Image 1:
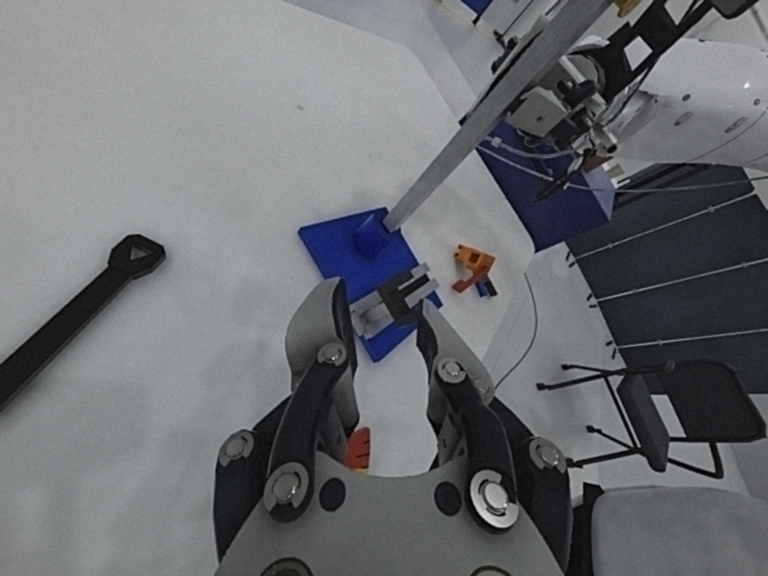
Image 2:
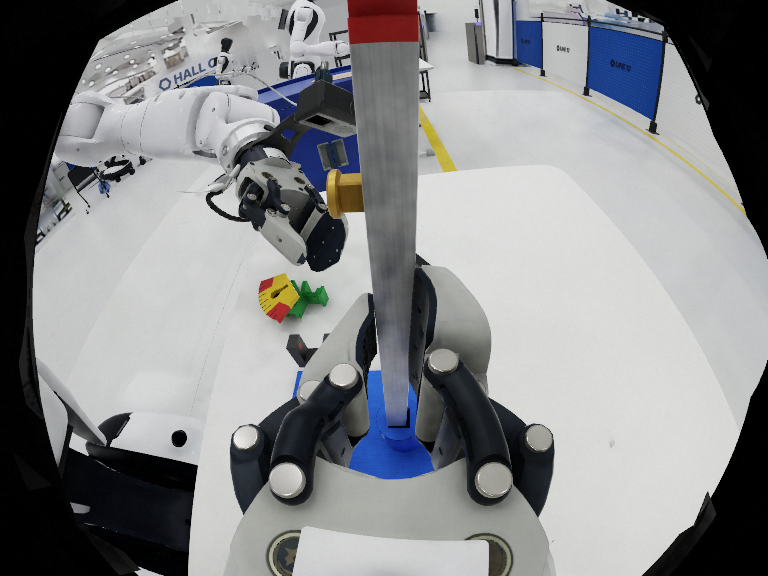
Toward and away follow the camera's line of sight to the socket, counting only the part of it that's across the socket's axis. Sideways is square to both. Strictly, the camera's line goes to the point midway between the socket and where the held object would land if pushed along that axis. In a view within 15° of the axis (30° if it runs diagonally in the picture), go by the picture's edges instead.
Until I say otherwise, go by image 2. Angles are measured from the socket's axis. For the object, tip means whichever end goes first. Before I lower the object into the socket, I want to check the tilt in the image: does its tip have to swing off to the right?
Yes
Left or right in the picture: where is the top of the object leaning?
Right
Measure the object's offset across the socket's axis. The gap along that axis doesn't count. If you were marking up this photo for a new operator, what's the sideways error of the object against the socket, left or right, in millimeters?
Left, 1.7 mm
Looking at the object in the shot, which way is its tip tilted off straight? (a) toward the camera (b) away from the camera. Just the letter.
b
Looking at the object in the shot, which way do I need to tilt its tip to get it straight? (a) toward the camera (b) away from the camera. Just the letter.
a
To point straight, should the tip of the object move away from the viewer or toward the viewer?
toward
